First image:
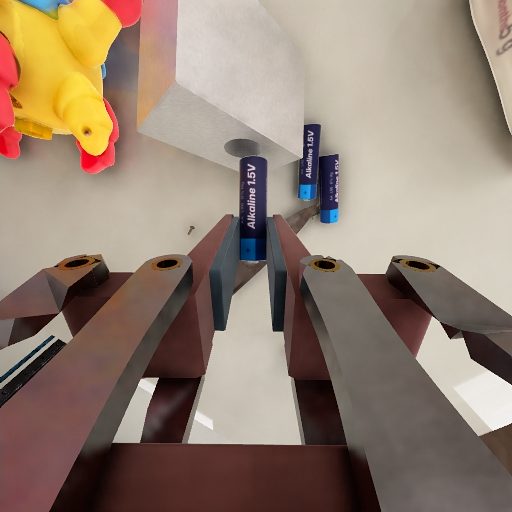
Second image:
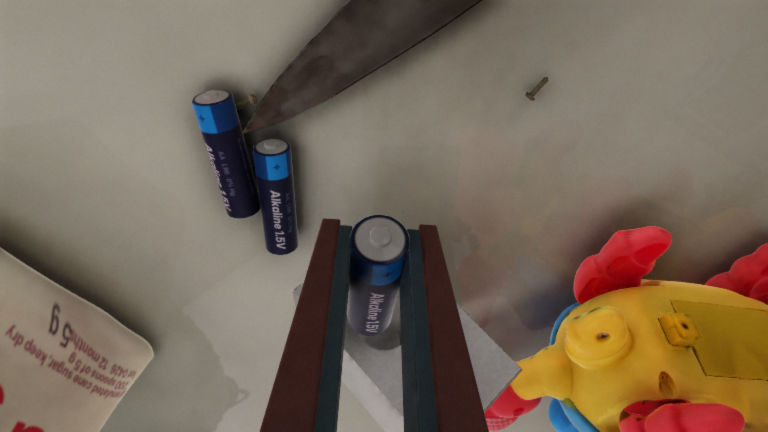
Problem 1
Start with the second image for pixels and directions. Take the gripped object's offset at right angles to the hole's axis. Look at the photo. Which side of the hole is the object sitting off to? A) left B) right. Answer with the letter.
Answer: A
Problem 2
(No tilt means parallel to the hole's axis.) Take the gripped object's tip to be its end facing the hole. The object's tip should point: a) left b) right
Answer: a
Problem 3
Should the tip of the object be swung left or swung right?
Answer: It should be swung left.
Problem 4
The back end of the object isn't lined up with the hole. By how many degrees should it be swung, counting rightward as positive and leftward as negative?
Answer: +2.2°
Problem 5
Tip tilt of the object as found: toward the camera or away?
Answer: As found, the tip is tilted 3.9° toward the camera.
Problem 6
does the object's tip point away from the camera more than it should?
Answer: no
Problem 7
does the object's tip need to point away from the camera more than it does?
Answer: yes
